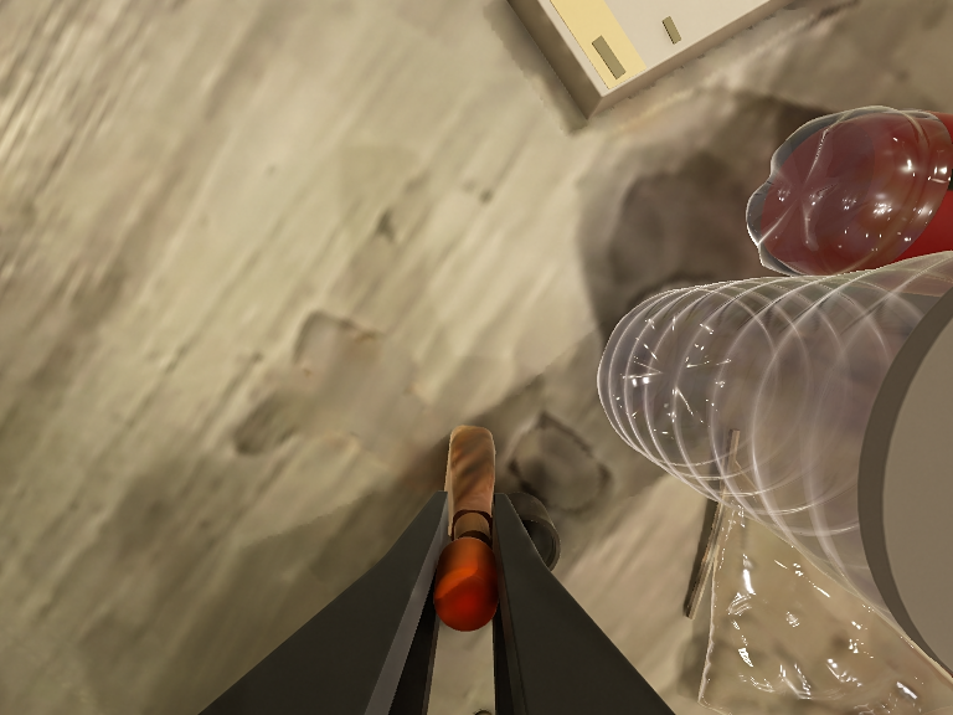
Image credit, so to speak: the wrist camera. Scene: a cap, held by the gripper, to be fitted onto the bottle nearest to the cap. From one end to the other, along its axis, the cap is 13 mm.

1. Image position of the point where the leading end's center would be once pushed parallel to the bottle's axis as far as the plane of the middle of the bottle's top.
(466, 536)
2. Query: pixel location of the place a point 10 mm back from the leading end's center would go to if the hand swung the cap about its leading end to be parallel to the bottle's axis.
(468, 594)
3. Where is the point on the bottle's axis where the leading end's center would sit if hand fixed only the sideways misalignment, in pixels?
(475, 578)
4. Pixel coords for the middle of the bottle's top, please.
(473, 548)
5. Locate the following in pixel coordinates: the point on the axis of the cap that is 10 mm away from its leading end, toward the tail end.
(466, 591)
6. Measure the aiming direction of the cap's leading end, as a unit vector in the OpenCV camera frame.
[0.00, -0.02, 1.00]
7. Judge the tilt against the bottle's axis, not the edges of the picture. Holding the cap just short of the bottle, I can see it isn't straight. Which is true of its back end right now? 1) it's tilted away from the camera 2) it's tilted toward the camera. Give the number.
2
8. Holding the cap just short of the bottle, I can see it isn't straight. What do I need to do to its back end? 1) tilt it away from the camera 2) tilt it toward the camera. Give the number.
1
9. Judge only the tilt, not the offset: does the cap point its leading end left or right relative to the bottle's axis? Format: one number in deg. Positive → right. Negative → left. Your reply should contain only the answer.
2.7
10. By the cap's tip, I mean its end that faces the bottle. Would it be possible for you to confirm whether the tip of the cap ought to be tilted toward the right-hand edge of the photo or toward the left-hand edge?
It ought to be tilted toward the left-hand edge.
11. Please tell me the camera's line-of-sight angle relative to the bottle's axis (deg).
29.7°
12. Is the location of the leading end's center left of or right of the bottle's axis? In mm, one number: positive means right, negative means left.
-1.5
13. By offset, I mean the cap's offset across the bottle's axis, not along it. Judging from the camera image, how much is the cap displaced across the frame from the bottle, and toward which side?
1.5 mm toward the left
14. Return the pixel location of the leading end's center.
(467, 563)
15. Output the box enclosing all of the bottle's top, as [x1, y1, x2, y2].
[453, 530, 492, 566]
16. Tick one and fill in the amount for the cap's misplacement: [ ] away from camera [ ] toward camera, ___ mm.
Toward camera, 3.3 mm
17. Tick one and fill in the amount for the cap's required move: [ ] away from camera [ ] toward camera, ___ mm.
Away from camera, 3.3 mm
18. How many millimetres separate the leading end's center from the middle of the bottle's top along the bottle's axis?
11.5 mm
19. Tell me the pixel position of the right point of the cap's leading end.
(497, 562)
